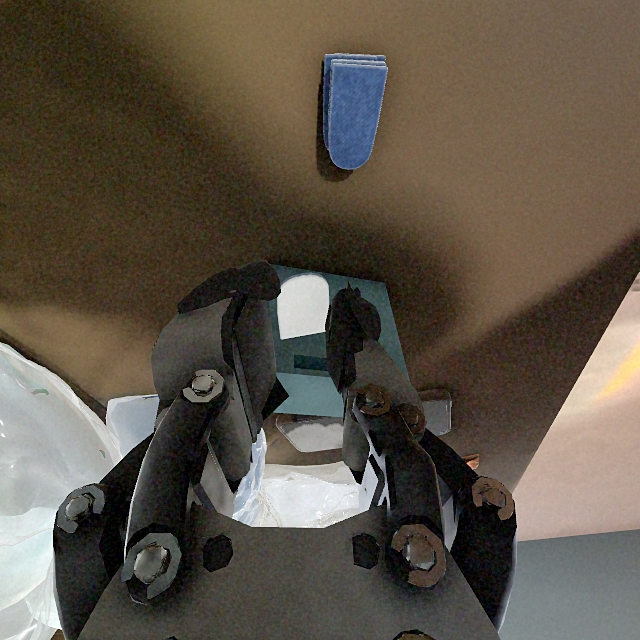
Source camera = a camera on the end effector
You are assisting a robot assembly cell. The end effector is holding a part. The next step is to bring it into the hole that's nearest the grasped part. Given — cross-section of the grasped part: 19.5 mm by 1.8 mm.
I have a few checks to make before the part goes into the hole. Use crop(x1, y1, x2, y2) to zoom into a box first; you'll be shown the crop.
crop(180, 240, 390, 450)
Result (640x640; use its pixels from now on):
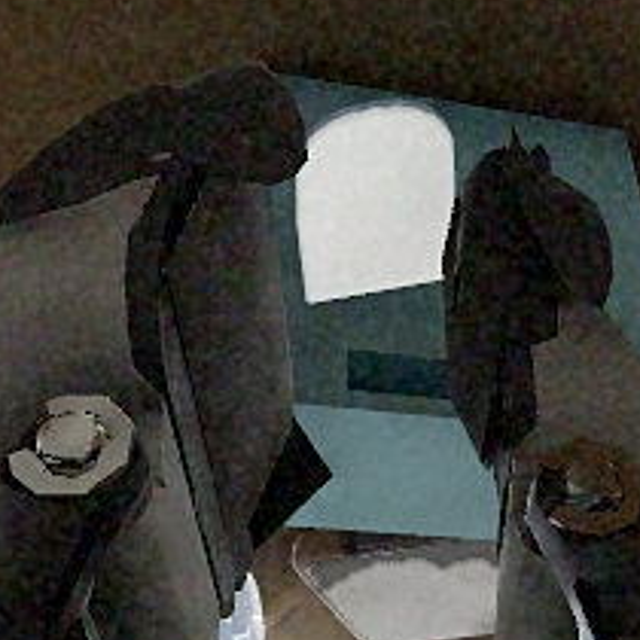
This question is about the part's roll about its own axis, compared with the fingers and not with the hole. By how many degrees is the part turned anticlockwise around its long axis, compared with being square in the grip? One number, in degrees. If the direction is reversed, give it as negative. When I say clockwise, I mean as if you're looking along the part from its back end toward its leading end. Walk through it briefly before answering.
Across its leading end, its midline runs from (306,299) to (449,273)
Square in the fingers, that would run from (305,286) to (451,286)
So it's rolled about 12° anticlockwise
So: 12
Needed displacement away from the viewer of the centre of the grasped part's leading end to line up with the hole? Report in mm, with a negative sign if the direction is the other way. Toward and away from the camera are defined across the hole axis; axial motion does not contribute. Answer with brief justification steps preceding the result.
Leading end at (378,286), hole at (426,377)
Gap along the axis ≈ 24.5 mm
Pushed straight in, it lands at (341,387)
Its miss has a component of 41.5 px toward the viewer
Scale that way ≈ 5.35 px/mm
Offset = 41.5 / 5.35 = 7.8 mm
So: 7.8
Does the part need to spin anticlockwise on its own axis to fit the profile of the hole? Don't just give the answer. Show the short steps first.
Across its leading end, its midline runs from (306,299) to (449,273)
Matched to the hole, that would run from (305,287) to (451,284)
So it's rolled about 11° anticlockwise
So: No
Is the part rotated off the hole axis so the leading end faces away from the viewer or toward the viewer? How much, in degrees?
Away, 13°
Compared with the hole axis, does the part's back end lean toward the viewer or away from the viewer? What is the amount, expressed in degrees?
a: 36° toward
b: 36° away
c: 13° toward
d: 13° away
c
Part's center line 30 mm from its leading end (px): (374,146)
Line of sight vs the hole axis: 37°
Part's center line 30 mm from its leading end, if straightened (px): (437,122)
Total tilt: 16°
